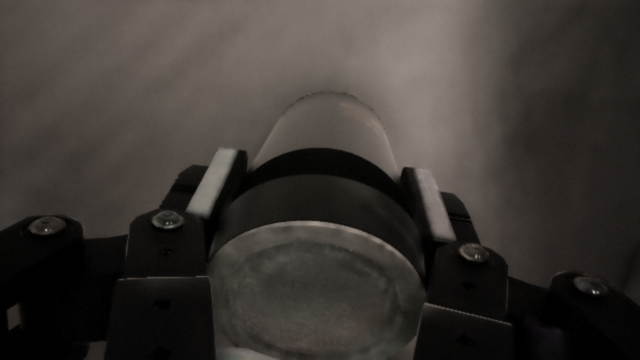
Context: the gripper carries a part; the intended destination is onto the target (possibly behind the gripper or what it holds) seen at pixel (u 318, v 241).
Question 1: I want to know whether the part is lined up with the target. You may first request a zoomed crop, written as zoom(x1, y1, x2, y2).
zoom(150, 10, 500, 360)
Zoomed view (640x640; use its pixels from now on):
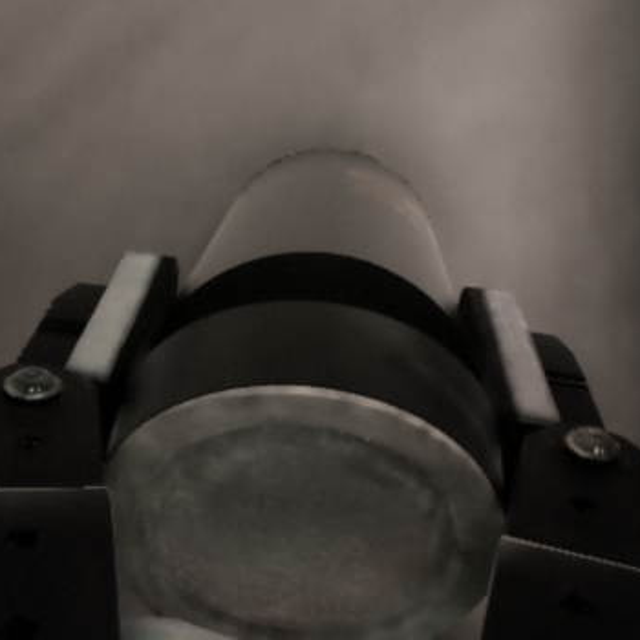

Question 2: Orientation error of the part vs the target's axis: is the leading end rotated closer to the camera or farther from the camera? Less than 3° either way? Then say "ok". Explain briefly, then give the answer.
Leading end at (307, 448)
10 mm back along its center line: (298, 520)
If it were straight, that would be at (302, 487)
The difference has a component of 36.3 px farther from the camera
At about 9.17 px/mm, that's 36.3 / 9.17 = 4.0 mm
Its tail end leans asin(4.0 / 10) = 24° that way, so its leading end points closer to the camera
Final answer: closer
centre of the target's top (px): (307, 422)
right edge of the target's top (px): (483, 446)
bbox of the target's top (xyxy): [132, 251, 484, 580]
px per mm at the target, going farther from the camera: 8.1
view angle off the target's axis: 21°
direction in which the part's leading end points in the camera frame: [0.08, -0.63, 0.78]
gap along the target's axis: 8.8 mm
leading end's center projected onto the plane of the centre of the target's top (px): (310, 419)
